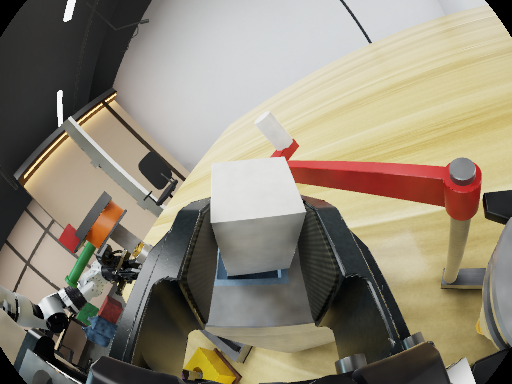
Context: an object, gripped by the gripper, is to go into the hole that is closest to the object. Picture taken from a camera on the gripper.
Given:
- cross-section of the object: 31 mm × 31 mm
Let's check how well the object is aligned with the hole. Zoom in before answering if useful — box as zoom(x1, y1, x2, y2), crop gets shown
zoom(190, 150, 340, 300)
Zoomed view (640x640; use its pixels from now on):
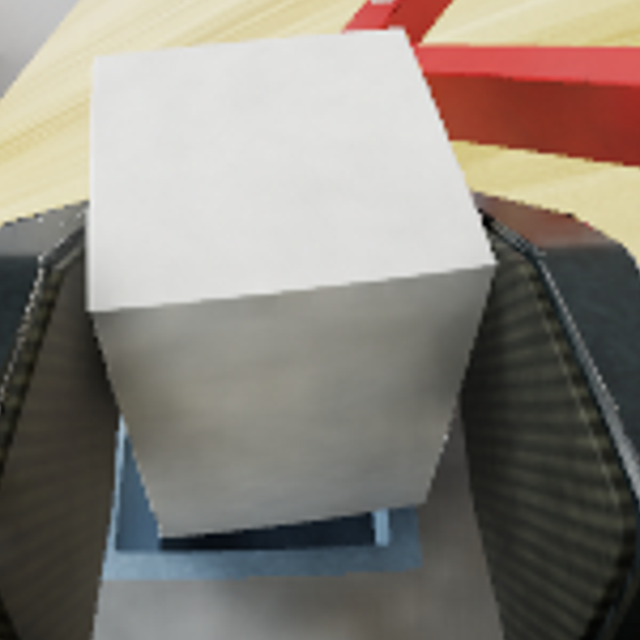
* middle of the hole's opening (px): [250, 433]
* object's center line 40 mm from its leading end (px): [271, 186]
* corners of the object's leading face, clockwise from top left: [146, 324], [373, 298], [425, 504], [161, 539]
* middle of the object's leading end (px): [276, 410]
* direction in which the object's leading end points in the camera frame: [0.01, 0.70, 0.71]
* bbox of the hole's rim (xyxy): [113, 324, 390, 552]
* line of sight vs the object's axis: 30 degrees
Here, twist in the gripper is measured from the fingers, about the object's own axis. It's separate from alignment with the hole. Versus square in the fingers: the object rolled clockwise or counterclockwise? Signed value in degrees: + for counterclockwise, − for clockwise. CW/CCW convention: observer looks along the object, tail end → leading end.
7
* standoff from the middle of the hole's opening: 2.5 mm
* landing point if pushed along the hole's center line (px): [278, 420]
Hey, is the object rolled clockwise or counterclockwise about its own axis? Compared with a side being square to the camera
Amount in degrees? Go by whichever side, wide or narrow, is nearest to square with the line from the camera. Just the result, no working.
counterclockwise, 7 degrees
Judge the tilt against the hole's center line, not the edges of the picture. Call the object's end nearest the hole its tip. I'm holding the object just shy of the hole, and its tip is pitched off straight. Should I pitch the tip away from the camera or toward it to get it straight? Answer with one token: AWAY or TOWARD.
TOWARD
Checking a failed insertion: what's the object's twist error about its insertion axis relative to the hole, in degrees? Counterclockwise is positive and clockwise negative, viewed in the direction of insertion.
7°
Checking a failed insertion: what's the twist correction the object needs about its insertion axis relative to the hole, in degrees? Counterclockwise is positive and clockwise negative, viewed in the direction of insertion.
-7°
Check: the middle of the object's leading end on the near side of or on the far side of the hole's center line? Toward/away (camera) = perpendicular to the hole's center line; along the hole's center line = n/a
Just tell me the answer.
far side
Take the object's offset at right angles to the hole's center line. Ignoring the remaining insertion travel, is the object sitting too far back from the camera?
Yes.
